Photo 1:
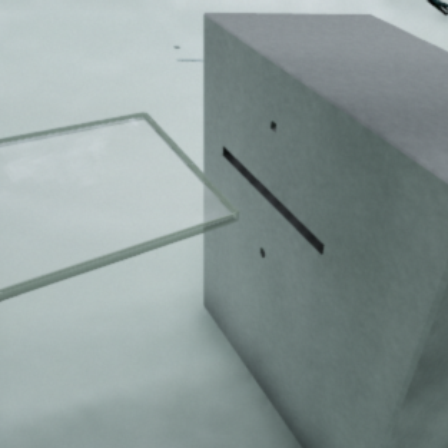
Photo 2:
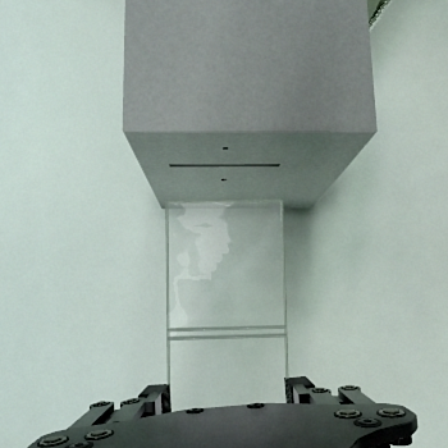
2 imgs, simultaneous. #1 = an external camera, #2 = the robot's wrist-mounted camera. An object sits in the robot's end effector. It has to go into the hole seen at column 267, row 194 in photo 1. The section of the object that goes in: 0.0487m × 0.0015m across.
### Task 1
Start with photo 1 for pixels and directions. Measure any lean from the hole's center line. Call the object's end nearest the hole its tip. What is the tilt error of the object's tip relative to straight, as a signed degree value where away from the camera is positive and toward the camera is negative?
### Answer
-3°

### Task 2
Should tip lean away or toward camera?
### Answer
away

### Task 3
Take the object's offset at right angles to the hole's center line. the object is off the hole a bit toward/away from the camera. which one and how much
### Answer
toward, 7.4 mm

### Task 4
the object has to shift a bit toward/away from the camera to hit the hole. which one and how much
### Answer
away, 7.4 mm

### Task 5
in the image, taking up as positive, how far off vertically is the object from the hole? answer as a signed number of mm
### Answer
+11.9 mm

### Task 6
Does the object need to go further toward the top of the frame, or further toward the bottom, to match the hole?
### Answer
Further toward the bottom

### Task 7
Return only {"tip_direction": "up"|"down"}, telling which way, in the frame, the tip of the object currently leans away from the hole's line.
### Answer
{"tip_direction": "up"}

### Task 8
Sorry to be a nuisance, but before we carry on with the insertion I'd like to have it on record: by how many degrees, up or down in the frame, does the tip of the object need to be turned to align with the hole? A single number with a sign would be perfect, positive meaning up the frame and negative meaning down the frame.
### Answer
-4°

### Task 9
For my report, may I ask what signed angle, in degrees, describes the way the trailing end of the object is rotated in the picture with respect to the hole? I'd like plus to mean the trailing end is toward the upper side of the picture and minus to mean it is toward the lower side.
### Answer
-4°
